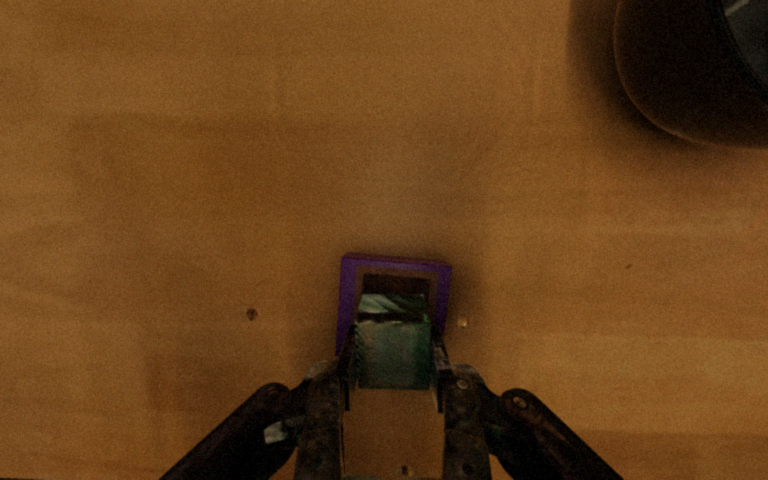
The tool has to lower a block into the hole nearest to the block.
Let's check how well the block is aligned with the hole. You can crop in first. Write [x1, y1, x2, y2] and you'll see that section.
[310, 240, 460, 390]
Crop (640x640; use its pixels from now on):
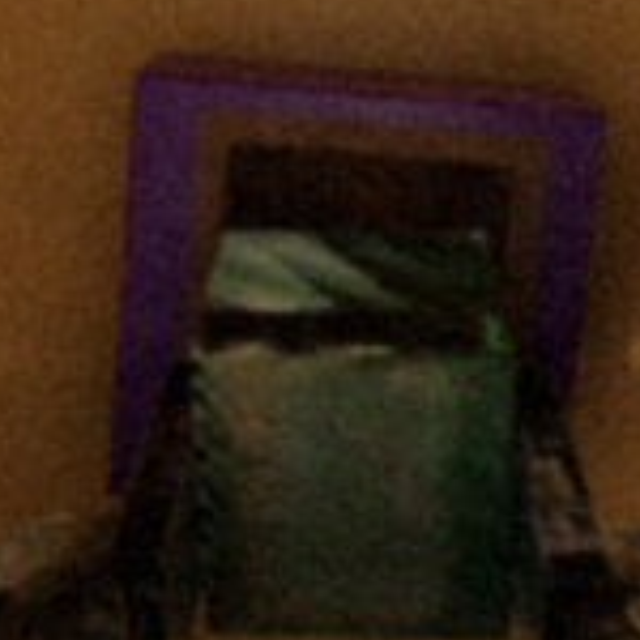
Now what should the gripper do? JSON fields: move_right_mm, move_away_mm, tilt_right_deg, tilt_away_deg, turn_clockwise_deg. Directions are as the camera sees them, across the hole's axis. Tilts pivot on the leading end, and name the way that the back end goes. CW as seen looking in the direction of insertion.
{"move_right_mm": 0.7, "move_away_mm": -5.6, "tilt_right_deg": 2, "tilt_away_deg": -7, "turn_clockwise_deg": 6}
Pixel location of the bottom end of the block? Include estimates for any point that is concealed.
[357, 354]
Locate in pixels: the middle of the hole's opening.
[359, 302]
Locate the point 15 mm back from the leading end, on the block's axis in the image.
[357, 422]
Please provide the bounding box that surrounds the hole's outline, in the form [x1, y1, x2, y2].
[205, 140, 519, 459]
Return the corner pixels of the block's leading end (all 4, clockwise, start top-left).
[223, 229], [489, 229], [484, 473], [235, 469]
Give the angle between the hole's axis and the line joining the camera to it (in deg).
23.6
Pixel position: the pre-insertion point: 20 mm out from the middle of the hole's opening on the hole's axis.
[363, 366]
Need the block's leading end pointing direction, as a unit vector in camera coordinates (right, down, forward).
[0.05, -0.23, 0.97]
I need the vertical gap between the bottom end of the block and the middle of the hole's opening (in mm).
5.1
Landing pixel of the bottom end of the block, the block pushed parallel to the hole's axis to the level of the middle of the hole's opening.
[356, 338]
